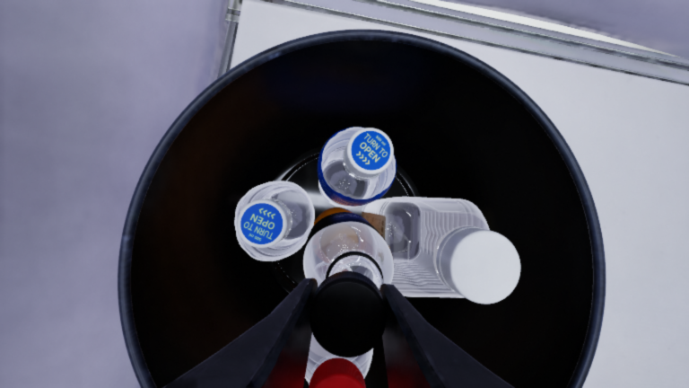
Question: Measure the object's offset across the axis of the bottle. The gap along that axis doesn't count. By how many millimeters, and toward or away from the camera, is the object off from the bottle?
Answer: 1.4 mm away from the camera.

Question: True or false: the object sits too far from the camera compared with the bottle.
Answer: True

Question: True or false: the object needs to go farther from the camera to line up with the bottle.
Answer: False

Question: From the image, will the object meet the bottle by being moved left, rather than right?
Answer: No

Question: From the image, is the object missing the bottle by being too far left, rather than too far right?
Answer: Yes
